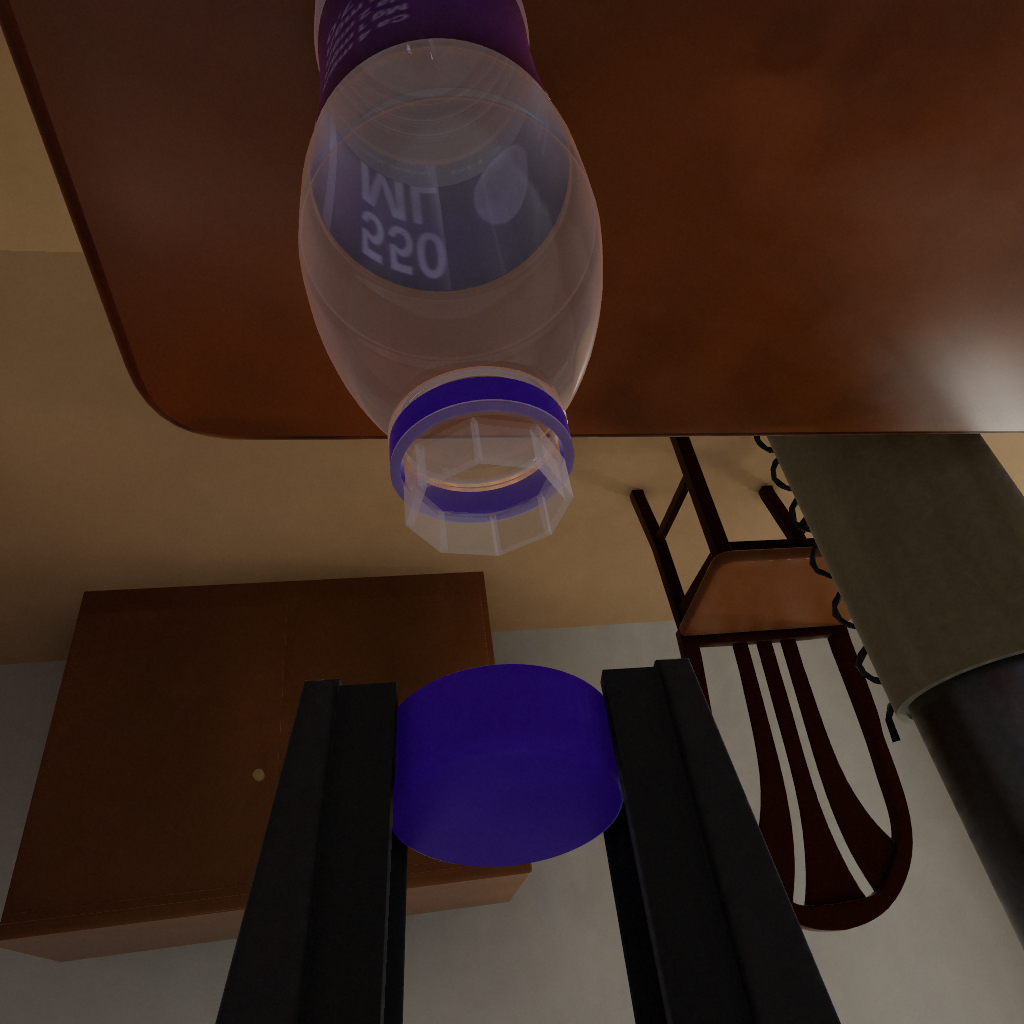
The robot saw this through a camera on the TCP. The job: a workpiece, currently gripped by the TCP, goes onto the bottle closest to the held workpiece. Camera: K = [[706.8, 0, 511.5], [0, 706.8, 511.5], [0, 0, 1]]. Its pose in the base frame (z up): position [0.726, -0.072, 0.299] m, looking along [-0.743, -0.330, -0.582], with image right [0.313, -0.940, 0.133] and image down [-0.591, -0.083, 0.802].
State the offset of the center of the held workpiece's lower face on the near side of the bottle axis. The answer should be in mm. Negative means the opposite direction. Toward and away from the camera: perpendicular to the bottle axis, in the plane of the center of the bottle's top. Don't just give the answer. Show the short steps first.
Leading end at [501, 735], bottle at [489, 511]
Gap along the axis ≈ 33.6 mm
Pushed straight on, it lands at [476, 542]
Its miss has a component of 29.2 px to the far side
Scale that way ≈ 3.42 px/mm
Offset = 29.2 / 3.42 = 8.5 mm
=> -8.5

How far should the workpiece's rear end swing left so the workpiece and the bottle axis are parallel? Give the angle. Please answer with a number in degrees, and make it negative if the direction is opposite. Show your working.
Leading end at [501, 735]
10 mm back along its center line: [506, 801]
If it were straight, that would be at [510, 808]
The difference has a component of 2.9 px left
At about 7.46 px/mm, that's 2.9 / 7.46 = 0.4 mm
Its rear end leans asin(0.4 / 10) = 2° that way, so its leading end points right
=> -2

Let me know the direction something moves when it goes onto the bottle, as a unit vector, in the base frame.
[0.00, 0.00, -1.00]

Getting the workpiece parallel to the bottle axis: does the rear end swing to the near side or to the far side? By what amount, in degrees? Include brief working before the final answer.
If it were straight, the workpiece would be seen about 72° from end-on
It's seen about 57° from end-on
Its rear end leans 72 - 57 = 15° to the near side, so its leading end points to the far side
=> 15° to the far side

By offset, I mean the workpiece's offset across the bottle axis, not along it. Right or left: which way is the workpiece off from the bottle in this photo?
It's off to the left.

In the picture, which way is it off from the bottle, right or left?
left

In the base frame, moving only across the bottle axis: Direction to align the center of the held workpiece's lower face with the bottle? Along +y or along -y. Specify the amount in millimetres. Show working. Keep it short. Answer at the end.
Move right ≈ 2.8 mm, along [0.36, -0.93, 0.00]
Move to the far side ≈ -8.5 mm, along [-0.93, -0.36, 0.00]
y: 2.8 × -0.93 + -8.5 × -0.36 = 0.5 mm
=> 0.5 mm +y
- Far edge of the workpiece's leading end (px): [508, 794]
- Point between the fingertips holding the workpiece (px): [500, 723]
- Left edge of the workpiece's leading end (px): [387, 748]
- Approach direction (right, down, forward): [-0.13, -0.80, 0.58]
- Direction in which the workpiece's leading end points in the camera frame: [-0.08, -0.63, 0.77]
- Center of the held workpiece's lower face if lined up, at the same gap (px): [518, 711]
